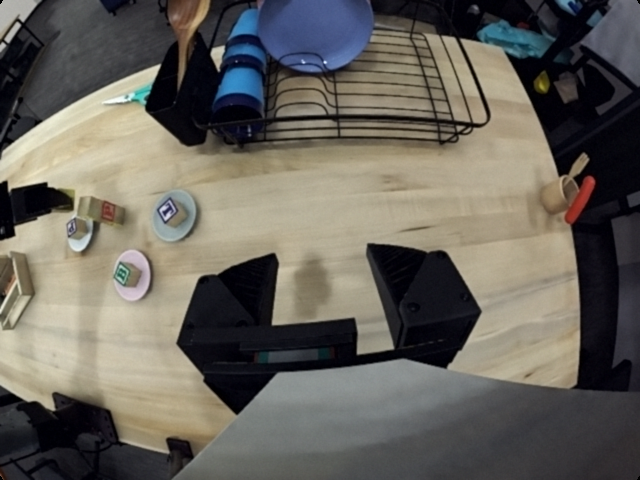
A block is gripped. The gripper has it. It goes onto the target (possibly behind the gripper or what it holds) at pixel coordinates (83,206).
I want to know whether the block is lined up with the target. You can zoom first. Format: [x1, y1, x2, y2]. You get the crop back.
[30, 150, 130, 250]
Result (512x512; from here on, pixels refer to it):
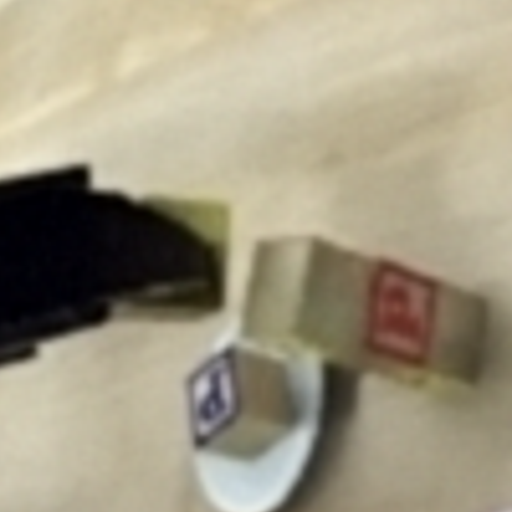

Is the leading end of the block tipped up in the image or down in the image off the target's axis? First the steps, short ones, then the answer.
Leading end at (213, 264)
10 mm back along its center line: (182, 262)
If it were straight, that would be at (188, 254)
The difference has a component of 9.2 px down in the image
At about 3.7 px/mm, that's 9.2 / 3.7 = 2.5 mm
Its rear end leans asin(2.5 / 10) = 14° that way, so its leading end points up in the image
Final answer: up

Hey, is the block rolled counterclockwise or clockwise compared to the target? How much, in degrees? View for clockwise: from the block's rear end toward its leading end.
3° counterclockwise

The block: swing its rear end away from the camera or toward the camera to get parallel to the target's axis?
toward
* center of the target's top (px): (273, 287)
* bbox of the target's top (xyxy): [236, 233, 312, 340]
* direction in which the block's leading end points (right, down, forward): [0.34, -0.02, 0.94]
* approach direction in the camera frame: [0.02, 0.16, 0.99]
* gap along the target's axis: 25.3 mm
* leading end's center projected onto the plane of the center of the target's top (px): (272, 287)
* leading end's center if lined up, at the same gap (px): (213, 264)
